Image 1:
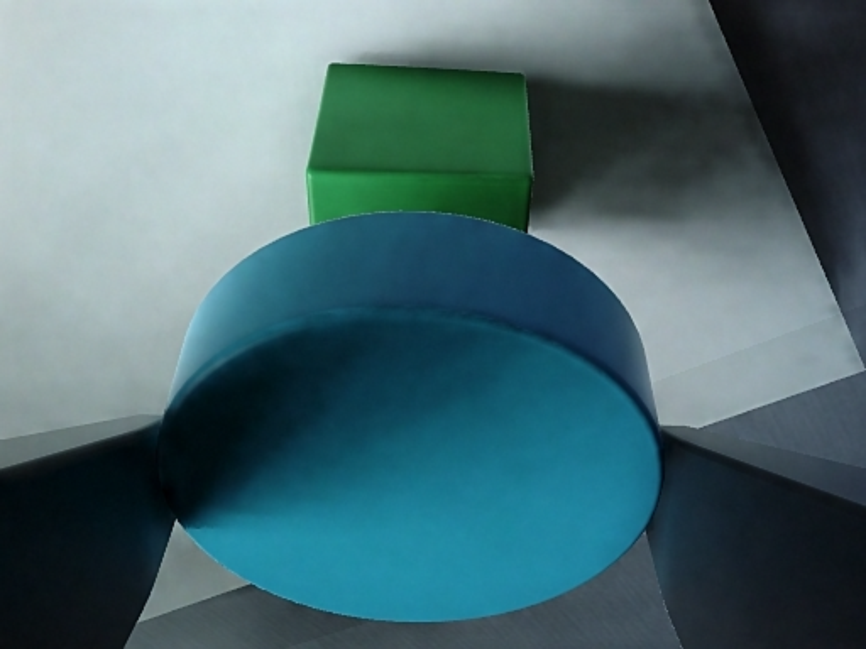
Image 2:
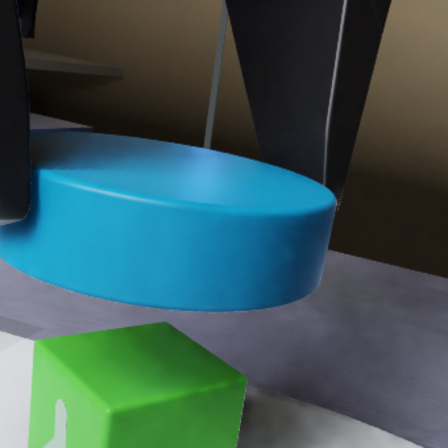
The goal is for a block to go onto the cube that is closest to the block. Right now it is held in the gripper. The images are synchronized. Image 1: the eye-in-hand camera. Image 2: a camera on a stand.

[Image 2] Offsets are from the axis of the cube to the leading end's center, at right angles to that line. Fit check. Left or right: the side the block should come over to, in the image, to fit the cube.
Left

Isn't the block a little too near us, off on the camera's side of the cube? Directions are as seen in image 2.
Yes

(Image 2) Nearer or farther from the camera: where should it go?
farther

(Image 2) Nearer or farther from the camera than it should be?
nearer
